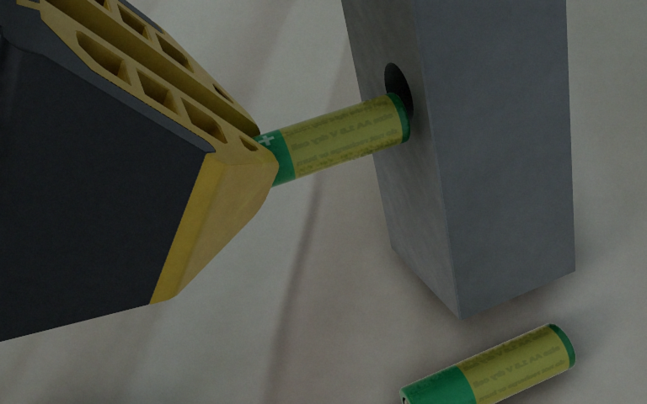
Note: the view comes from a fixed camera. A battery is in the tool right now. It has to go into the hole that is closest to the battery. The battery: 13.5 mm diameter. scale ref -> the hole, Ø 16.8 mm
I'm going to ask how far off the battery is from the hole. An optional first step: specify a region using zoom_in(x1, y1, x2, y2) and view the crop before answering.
zoom_in(250, 50, 470, 270)
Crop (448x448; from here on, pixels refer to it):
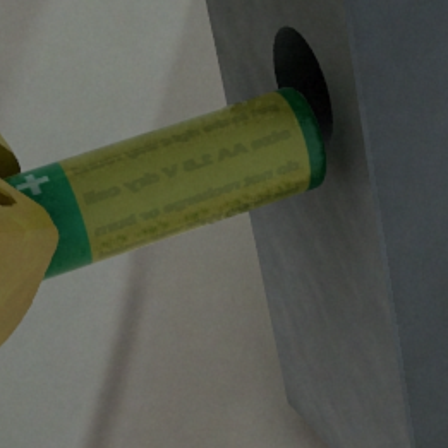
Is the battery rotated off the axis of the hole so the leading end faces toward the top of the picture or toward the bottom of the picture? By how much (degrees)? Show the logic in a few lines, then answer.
Leading end at [309, 134]
30 mm back along its center line: [90, 207]
If it were straight, that would be at [93, 210]
The difference has a component of 3.0 px toward the top of the picture
At about 8.04 px/mm, that's 3.0 / 8.04 = 0.4 mm
Its rear end leans asin(0.4 / 30) = 1° that way, so its leading end points toward the bottom of the picture
Final answer: Down, 1°
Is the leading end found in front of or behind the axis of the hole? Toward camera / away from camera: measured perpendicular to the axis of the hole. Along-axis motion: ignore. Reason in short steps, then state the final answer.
Leading end at [309, 134], hole at [301, 89]
Gap along the axis ≈ 2.0 mm
Pushed straight in, it lands at [323, 130]
Its miss has a component of 7.8 px toward the viewer
Scale that way ≈ 2.85 px/mm
Offset = 7.8 / 2.85 = 2.7 mm
Final answer: In front
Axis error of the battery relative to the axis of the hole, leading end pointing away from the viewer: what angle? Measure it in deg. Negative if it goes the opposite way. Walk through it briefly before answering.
Leading end at [309, 134]
30 mm back along its center line: [90, 207]
If it were straight, that would be at [93, 210]
The difference has a component of 1.4 px away from the viewer
At about 1.47 px/mm, that's 1.4 / 1.47 = 1.0 mm
Its rear end leans asin(1.0 / 30) = 2° that way, so its leading end points toward the viewer
Final answer: -2
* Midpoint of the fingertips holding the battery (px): [20, 228]
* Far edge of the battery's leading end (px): [292, 139]
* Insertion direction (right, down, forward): [0.92, -0.34, 0.20]
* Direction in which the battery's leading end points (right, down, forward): [0.93, -0.33, 0.17]
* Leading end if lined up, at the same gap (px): [287, 94]
